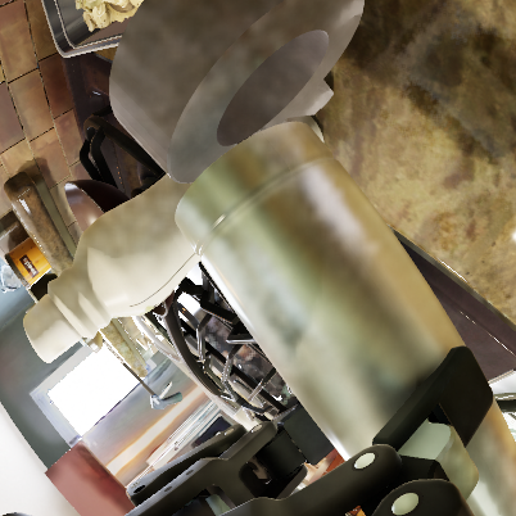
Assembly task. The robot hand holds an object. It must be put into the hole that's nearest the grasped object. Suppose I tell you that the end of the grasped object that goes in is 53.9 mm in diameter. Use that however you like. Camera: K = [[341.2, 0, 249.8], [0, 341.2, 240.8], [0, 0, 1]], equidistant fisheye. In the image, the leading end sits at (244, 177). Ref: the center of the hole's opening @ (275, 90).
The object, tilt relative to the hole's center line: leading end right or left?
right

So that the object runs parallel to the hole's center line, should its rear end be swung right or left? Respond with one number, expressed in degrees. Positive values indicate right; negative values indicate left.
6

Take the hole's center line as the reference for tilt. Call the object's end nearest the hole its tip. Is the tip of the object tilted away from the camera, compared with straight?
Yes

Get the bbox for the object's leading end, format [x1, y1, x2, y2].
[174, 120, 309, 227]

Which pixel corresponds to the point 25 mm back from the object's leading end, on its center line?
(290, 239)

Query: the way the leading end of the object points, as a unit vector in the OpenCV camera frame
[-0.57, -0.81, 0.16]

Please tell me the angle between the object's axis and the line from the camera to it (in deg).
72°

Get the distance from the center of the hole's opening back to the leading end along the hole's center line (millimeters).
15.6 mm

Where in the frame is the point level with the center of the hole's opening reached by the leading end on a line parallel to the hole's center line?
(213, 145)
